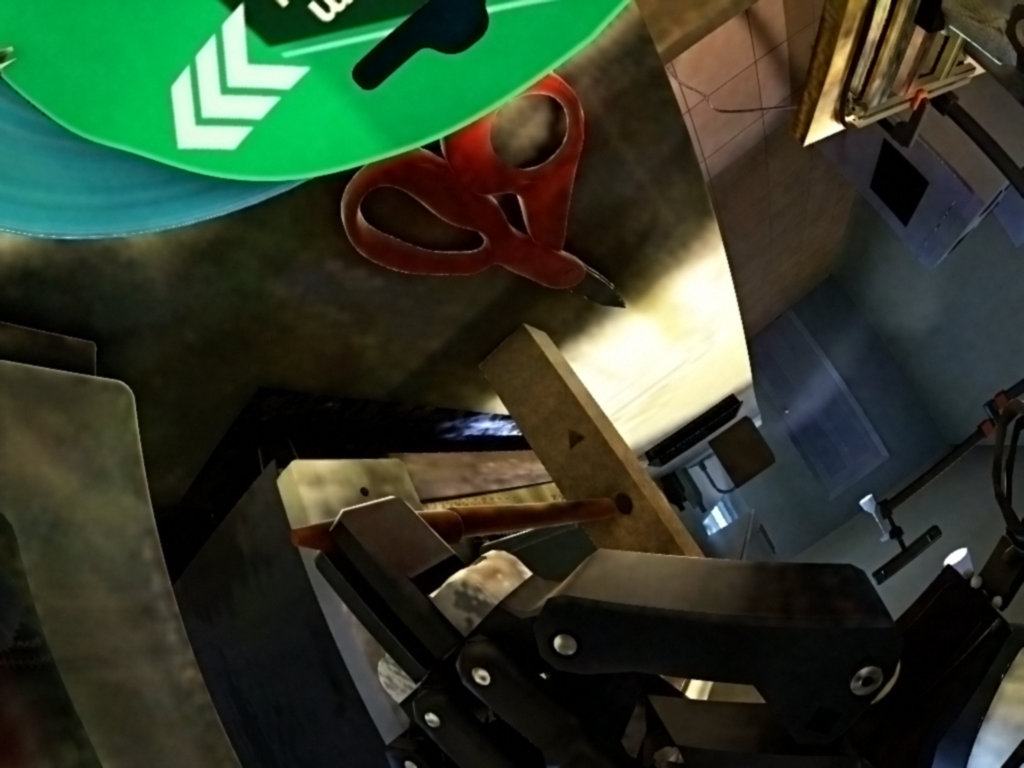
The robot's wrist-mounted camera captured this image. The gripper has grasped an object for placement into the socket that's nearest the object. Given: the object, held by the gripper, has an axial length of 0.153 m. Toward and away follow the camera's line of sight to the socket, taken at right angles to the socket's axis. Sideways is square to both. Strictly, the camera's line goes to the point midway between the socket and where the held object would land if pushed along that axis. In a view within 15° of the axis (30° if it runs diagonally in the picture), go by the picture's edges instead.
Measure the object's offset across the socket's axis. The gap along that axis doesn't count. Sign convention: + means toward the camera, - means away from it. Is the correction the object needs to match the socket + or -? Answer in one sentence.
The correction is +.

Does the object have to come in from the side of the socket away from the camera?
Yes

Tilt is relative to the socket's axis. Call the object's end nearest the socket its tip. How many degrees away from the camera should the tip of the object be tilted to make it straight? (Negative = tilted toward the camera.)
4°

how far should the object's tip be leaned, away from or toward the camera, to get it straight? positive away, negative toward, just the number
+4°

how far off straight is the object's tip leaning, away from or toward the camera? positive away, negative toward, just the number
-4°

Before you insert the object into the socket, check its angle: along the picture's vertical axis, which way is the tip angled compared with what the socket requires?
Down

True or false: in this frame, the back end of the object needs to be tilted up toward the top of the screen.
False
